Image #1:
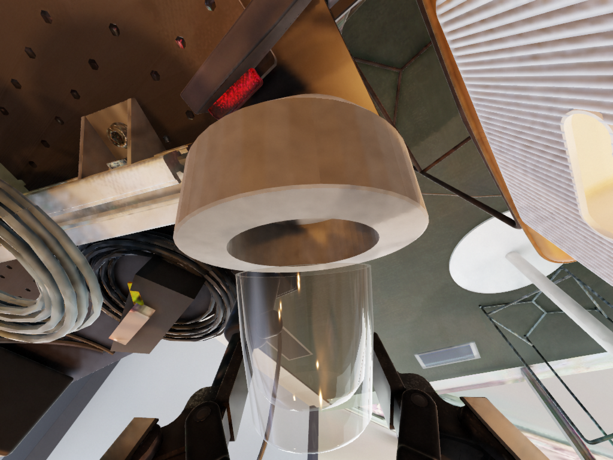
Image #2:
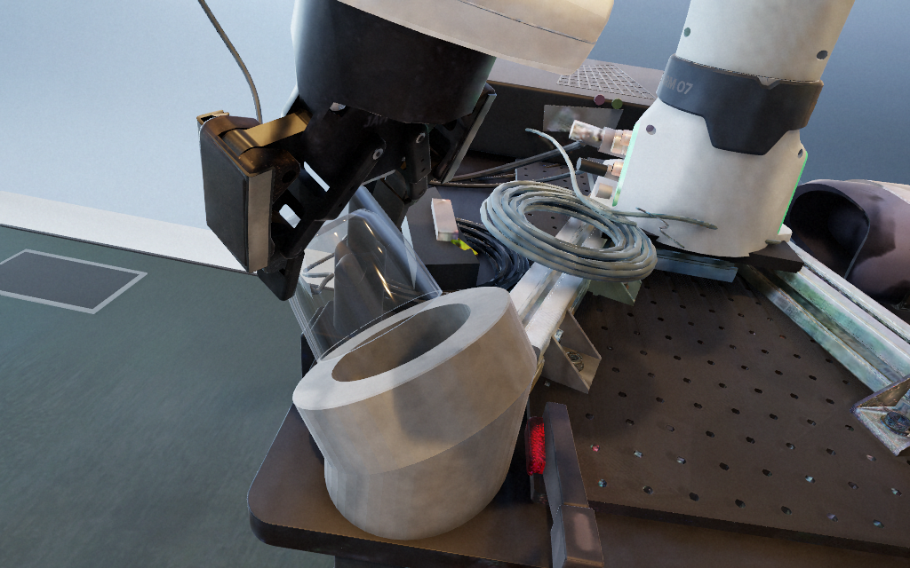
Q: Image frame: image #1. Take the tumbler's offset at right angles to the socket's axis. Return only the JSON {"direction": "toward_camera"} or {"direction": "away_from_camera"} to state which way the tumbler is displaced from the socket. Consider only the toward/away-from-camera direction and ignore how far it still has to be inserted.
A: {"direction": "away_from_camera"}

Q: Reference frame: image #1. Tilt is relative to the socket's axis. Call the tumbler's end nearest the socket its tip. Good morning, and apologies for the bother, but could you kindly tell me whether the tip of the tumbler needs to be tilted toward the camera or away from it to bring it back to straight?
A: Away

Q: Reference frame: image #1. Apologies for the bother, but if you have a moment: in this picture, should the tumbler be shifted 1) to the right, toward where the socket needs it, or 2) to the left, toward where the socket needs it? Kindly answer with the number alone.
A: 1

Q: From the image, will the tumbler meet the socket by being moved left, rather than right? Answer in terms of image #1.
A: No
